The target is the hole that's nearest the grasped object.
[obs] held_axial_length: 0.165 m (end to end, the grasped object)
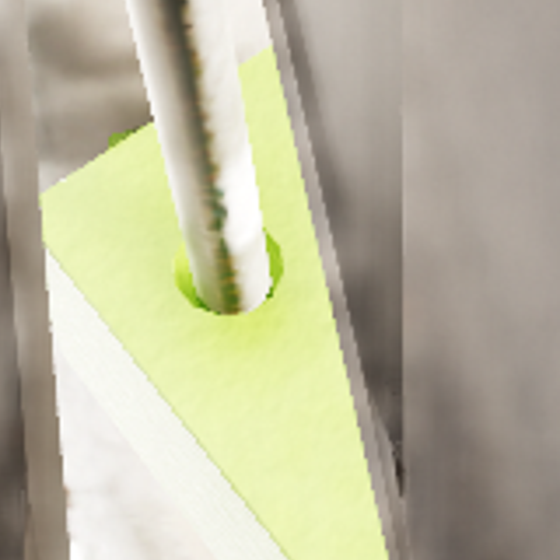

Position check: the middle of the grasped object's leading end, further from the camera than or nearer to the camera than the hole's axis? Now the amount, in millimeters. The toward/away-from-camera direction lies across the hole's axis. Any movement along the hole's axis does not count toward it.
3 mm nearer
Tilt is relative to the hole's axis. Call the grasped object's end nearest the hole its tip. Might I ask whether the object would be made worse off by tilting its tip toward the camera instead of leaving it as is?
No
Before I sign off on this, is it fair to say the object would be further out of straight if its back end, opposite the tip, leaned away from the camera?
No
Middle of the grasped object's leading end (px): [232, 280]
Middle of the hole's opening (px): [227, 265]
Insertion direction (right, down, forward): [0.19, 0.60, 0.78]
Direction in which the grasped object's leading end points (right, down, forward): [0.20, 0.52, 0.83]
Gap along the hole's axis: 3 mm
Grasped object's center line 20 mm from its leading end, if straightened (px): [214, 167]
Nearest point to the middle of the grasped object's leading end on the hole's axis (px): [224, 248]
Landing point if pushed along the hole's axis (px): [235, 297]
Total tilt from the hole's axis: 5.8 degrees
